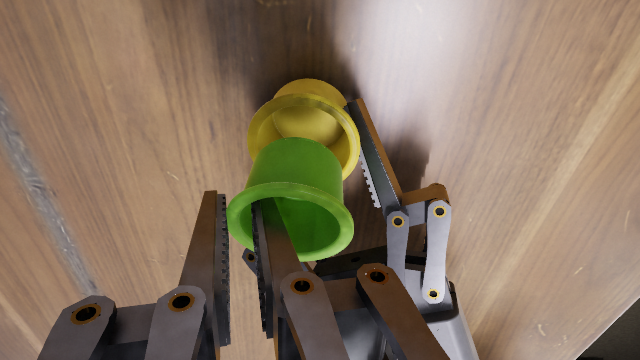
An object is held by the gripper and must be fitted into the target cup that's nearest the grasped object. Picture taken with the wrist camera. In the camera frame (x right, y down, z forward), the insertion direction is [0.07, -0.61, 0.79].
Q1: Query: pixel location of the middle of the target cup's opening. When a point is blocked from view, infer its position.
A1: (302,148)
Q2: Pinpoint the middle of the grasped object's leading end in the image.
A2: (298,166)
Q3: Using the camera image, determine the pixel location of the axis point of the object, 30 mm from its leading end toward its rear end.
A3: (290,221)
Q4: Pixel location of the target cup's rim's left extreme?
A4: (255,139)
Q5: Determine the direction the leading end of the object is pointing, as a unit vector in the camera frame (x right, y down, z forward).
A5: [0.07, -0.75, 0.66]
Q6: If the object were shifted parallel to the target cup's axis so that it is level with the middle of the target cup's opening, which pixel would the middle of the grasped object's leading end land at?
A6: (302,149)
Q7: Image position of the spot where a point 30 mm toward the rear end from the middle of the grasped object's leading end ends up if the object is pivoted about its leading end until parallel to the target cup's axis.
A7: (290,211)
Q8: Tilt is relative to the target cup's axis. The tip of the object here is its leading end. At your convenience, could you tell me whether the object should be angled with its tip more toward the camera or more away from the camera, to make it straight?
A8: Away
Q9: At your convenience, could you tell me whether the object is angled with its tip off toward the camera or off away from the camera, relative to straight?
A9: Toward
